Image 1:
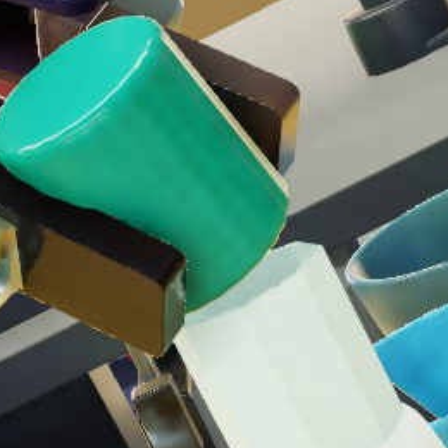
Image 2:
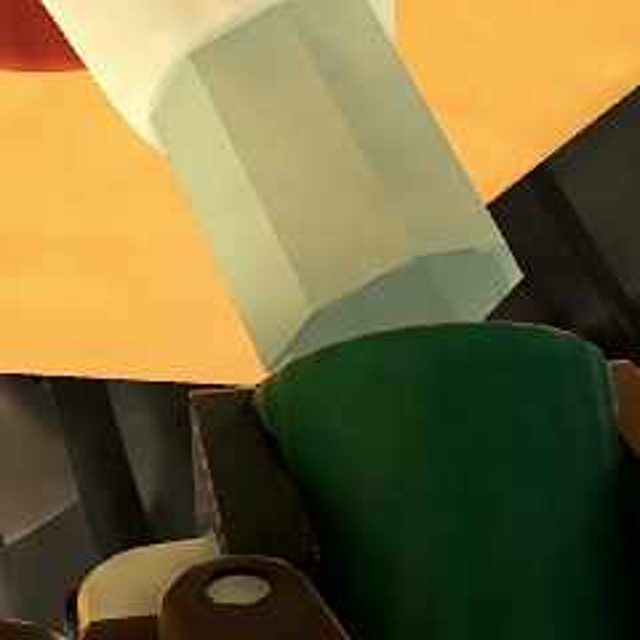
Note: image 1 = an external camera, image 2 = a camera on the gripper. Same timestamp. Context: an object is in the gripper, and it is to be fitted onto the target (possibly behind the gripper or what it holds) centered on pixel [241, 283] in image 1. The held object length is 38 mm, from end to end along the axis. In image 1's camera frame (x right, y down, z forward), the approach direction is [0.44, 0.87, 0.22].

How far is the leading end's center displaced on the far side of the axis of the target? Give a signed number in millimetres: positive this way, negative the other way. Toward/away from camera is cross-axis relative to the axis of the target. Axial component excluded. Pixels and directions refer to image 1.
2.1

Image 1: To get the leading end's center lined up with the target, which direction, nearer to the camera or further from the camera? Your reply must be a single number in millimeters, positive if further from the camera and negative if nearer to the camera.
-2.1

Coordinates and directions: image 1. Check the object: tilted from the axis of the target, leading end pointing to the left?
no

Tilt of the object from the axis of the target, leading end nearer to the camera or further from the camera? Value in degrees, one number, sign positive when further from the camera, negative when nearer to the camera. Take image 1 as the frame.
16

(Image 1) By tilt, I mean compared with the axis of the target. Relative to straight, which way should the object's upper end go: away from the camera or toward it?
Its upper end should go away from the camera.
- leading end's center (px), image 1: (206, 250)
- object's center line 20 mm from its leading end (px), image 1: (137, 164)
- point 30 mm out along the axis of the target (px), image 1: (159, 123)
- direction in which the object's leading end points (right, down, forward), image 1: [0.54, 0.69, 0.48]
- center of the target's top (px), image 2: (397, 324)
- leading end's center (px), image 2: (427, 375)
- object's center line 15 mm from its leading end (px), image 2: (449, 530)
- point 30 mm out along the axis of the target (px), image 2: (541, 599)
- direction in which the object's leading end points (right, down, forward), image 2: [-0.06, -0.88, 0.48]
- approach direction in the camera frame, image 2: [-0.37, -0.77, 0.52]
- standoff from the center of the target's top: 7.3 mm
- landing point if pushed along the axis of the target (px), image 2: (394, 312)
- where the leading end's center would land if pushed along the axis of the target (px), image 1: (226, 288)
